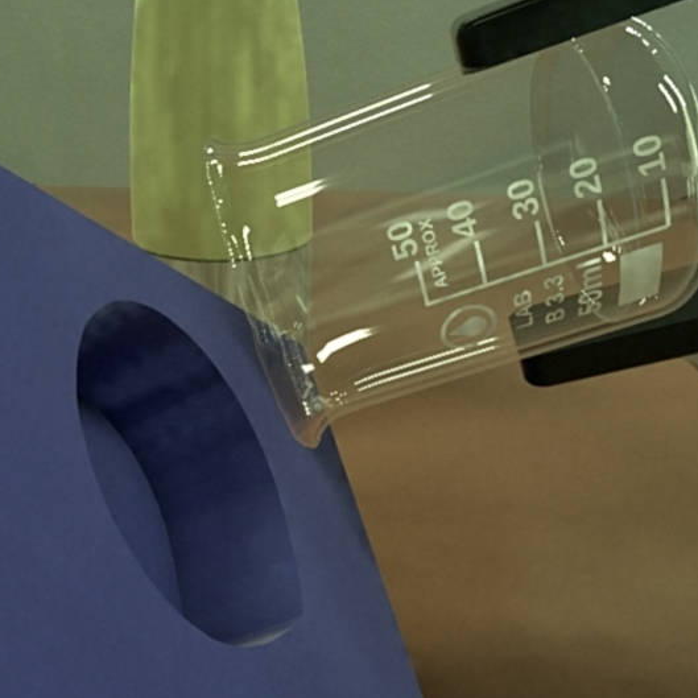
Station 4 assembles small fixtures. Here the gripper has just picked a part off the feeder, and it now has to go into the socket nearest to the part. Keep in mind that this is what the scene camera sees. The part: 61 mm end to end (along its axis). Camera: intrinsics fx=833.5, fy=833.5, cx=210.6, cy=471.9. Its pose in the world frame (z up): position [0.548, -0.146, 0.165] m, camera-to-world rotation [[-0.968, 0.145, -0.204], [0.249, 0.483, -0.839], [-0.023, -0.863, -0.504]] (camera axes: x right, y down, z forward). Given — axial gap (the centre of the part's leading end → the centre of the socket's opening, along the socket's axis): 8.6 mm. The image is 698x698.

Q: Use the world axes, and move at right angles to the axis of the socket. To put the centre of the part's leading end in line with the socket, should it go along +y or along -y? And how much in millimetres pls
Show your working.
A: Move toward the bottom of the picture ≈ 19.1 mm, along [-0.31, 0.48, -0.82]
Move to the far side ≈ -26.4 mm, along [-0.56, -0.79, -0.25]
y: 19.1 × 0.48 + -26.4 × -0.79 = 30.0 mm
=> +y, 30.0 mm
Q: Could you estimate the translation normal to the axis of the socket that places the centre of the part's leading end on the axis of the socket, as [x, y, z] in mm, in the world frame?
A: [8.9, 30.0, -9.3]
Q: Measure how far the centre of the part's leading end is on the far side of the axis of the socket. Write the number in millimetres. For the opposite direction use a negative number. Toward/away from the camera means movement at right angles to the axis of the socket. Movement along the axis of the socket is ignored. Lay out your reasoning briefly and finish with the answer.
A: Leading end at [258, 308], socket at [206, 480]
Gap along the axis ≈ 8.6 mm
Pushed straight in, it lands at [212, 332]
Its miss has a component of 69.6 px to the far side
Scale that way ≈ 2.63 px/mm
Offset = 69.6 / 2.63 = 26.5 mm
=> 26.5
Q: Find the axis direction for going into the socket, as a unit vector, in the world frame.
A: [0.77, -0.39, -0.51]
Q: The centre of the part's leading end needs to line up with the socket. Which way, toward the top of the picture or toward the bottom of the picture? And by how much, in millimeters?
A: down, 19.1 mm
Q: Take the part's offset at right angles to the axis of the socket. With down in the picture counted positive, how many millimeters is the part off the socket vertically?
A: -19.1 mm
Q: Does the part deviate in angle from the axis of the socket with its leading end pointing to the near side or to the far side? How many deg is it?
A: near side, 13°
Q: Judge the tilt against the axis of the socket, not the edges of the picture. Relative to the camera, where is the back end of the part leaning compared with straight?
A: Away from the camera
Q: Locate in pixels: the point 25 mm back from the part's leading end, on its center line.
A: [414, 256]
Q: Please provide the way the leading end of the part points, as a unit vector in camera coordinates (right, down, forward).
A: [-0.94, 0.28, 0.19]
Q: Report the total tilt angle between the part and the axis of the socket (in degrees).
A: 15°
